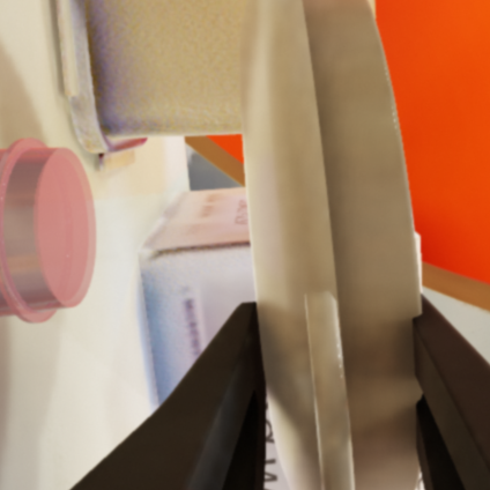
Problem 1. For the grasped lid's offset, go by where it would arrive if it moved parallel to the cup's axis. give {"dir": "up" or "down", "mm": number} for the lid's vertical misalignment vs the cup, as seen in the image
{"dir": "down", "mm": 6.6}
